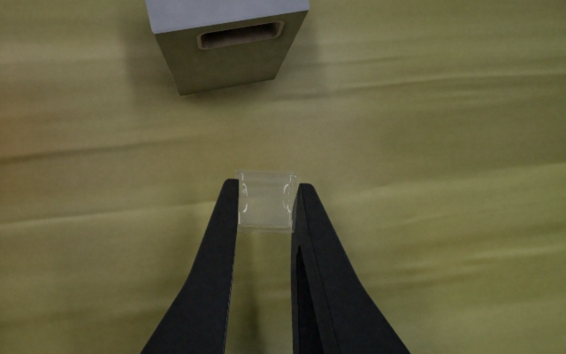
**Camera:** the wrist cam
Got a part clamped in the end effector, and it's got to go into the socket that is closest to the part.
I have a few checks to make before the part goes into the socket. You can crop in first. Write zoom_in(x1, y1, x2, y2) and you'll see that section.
zoom_in(130, 0, 410, 280)
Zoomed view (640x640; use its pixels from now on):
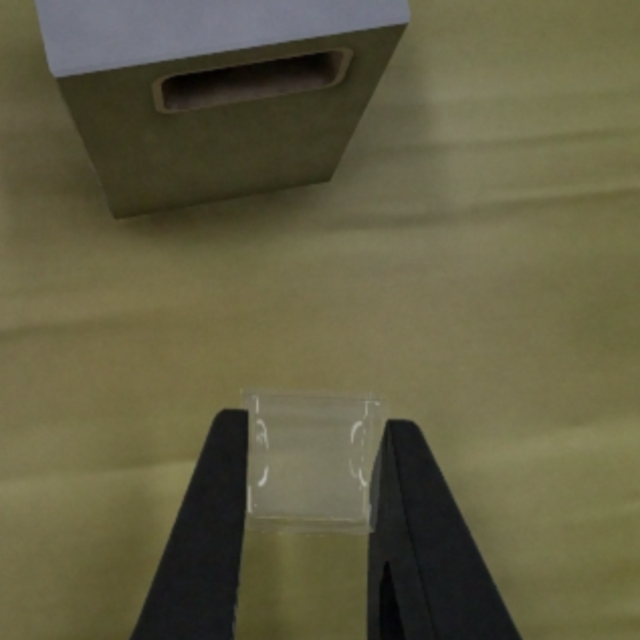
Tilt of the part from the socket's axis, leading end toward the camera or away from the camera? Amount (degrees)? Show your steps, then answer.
If it were straight, the part would be seen about 89° from end-on
It's seen about 97° from end-on
Its tail end leans 97 - 89 = 8° away from the camera, so its leading end points toward the camera
Answer: 8 degrees toward
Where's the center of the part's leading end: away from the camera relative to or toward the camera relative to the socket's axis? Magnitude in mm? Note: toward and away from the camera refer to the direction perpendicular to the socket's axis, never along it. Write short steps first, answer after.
Leading end at (314, 392), socket at (252, 81)
Gap along the axis ≈ 35.8 mm
Pushed straight in, it lands at (249, 84)
Its miss has a component of 2.5 px away from the camera
Scale that way ≈ 2.99 px/mm
Offset = 2.5 / 2.99 = 0.8 mm
Answer: 0.8 mm away
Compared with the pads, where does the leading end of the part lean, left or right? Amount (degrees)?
1 degree left
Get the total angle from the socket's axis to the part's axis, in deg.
17
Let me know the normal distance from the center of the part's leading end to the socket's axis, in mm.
0.9
